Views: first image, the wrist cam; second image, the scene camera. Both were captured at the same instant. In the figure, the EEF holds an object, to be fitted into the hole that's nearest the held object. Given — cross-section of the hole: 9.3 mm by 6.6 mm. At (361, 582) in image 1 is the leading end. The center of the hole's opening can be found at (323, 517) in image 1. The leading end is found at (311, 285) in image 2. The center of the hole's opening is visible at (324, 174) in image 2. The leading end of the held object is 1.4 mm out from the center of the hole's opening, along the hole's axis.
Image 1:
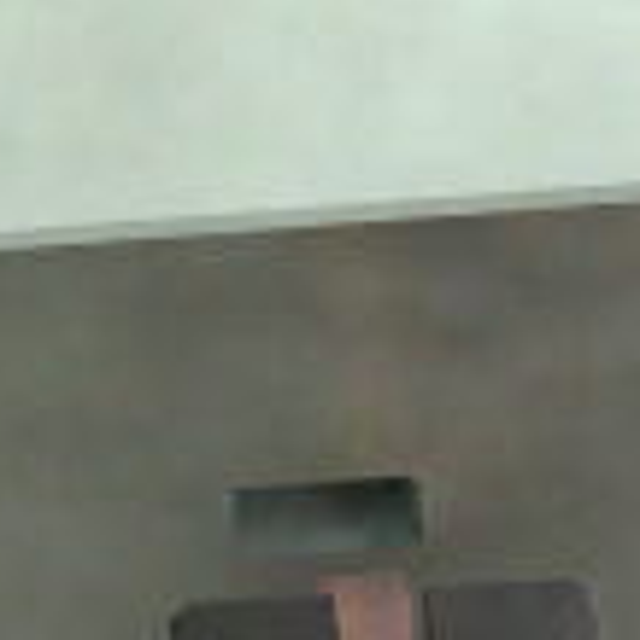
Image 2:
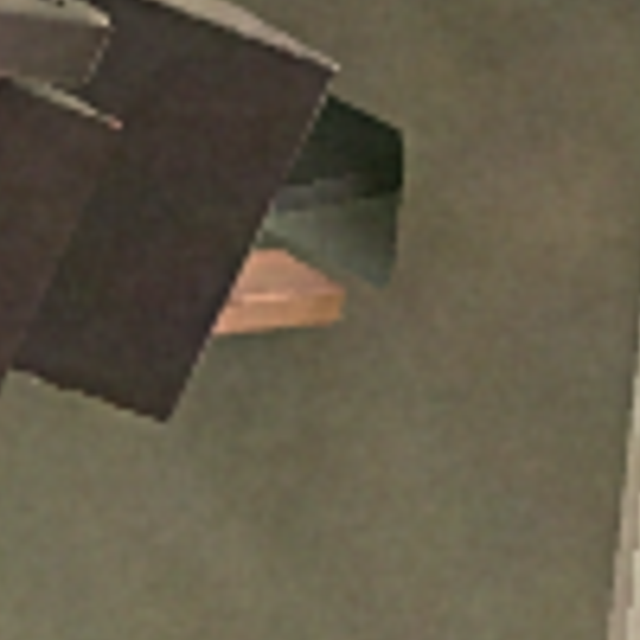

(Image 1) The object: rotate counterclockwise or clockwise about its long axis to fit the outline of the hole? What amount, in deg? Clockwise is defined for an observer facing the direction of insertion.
Counterclockwise, 2 deg
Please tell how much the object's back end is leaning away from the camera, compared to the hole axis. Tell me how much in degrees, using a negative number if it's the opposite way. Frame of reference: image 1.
-4
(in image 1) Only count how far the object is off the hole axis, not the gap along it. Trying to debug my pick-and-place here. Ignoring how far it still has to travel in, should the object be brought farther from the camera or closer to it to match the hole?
Closer
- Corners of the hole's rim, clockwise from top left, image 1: (221, 489), (419, 475), (423, 545), (230, 559)
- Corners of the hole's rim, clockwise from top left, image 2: (258, 56), (407, 133), (391, 294), (243, 215)
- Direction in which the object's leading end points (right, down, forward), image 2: [0.77, -0.09, 0.63]
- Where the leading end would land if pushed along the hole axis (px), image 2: (339, 280)
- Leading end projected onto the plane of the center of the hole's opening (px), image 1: (359, 555)
